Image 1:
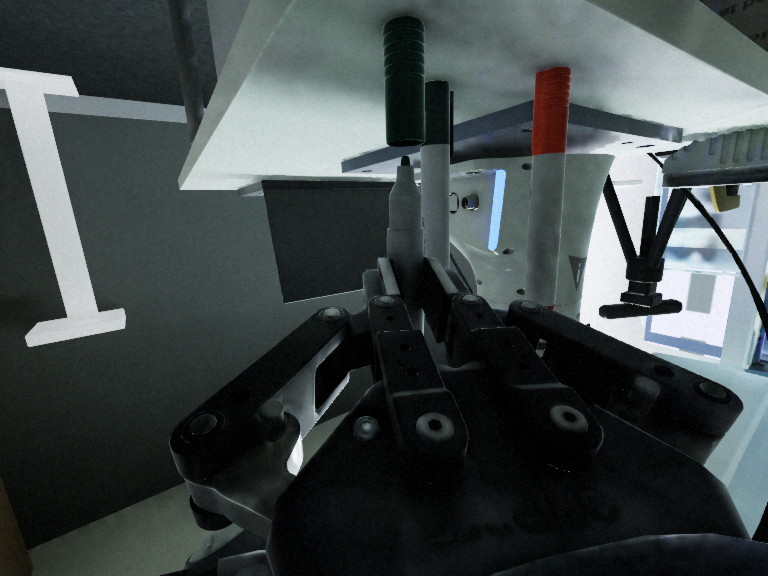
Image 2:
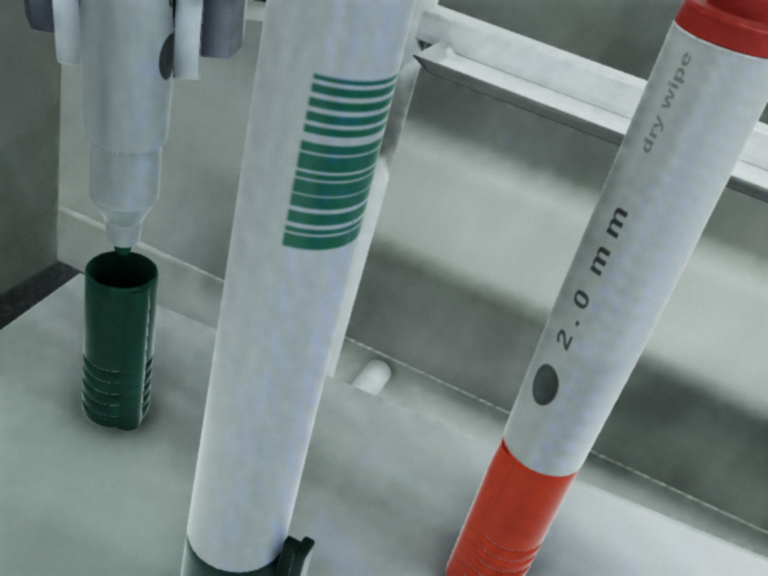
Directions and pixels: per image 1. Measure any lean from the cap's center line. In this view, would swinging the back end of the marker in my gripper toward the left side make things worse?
Yes

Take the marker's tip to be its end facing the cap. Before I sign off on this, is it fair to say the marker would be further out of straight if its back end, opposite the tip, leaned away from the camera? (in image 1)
Yes
